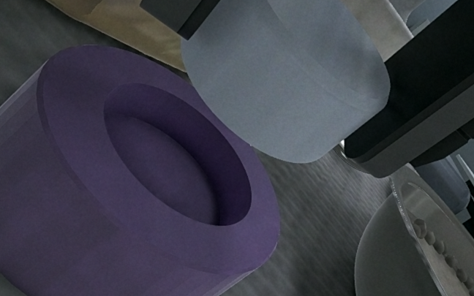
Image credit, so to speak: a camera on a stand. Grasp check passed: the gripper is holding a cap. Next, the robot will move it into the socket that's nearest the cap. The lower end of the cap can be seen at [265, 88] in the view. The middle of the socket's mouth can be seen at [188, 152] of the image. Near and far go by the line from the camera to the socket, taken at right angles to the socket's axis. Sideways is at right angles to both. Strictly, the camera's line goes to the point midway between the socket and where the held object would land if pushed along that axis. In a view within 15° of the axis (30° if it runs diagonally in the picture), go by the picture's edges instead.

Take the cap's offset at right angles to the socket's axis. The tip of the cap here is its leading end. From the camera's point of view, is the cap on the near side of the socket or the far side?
The near side.
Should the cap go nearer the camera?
No
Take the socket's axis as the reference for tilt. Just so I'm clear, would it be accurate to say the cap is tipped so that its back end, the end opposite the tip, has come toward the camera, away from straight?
Yes
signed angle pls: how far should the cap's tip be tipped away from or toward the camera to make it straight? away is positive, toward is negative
-14°
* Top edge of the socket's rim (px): [121, 84]
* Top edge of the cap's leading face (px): [197, 18]
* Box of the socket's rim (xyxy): [103, 83, 251, 225]
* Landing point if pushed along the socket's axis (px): [174, 163]
